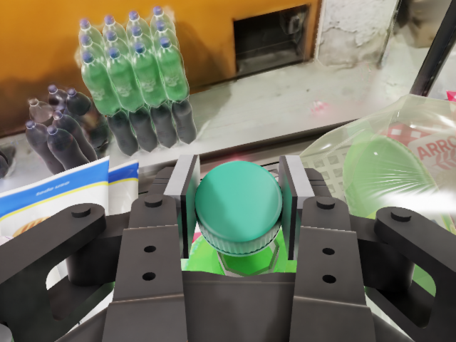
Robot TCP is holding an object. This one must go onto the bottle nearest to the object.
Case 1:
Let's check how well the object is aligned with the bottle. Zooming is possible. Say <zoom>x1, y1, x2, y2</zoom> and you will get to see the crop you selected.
<zoom>150, 170, 300, 320</zoom>
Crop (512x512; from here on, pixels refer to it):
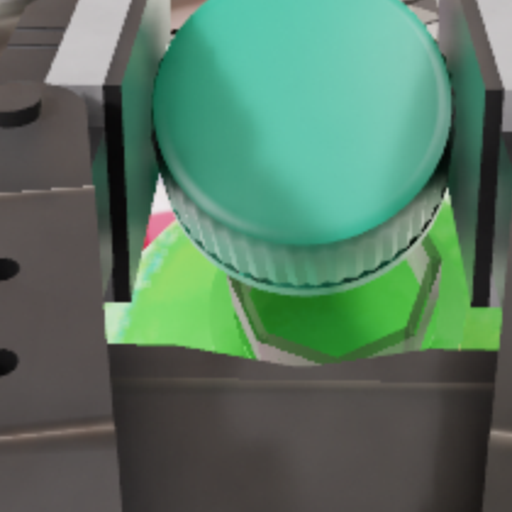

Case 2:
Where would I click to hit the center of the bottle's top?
[333, 262]

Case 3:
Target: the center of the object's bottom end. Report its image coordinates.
[305, 154]

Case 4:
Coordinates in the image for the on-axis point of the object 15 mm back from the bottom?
[301, 102]

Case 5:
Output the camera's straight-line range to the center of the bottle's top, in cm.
17.4 cm

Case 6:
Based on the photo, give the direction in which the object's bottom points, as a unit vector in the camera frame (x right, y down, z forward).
[0.05, 0.44, 0.90]

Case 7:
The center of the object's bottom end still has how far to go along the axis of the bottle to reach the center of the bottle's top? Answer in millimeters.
21.2 mm

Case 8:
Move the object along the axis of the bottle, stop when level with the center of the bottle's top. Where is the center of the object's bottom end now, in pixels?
[312, 231]

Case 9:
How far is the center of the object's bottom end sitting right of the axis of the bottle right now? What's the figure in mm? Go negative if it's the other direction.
-2.2

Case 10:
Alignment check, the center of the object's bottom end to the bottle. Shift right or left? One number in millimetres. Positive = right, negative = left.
2.2

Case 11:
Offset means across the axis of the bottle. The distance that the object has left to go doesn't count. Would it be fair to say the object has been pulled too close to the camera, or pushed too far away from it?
pushed

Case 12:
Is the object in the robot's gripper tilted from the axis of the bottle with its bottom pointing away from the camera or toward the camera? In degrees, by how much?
Away, 6°

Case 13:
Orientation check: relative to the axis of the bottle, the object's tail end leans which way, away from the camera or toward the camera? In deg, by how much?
Toward, 6°

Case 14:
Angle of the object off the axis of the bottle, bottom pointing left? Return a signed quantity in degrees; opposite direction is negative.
1

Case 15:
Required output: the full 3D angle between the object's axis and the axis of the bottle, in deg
6°
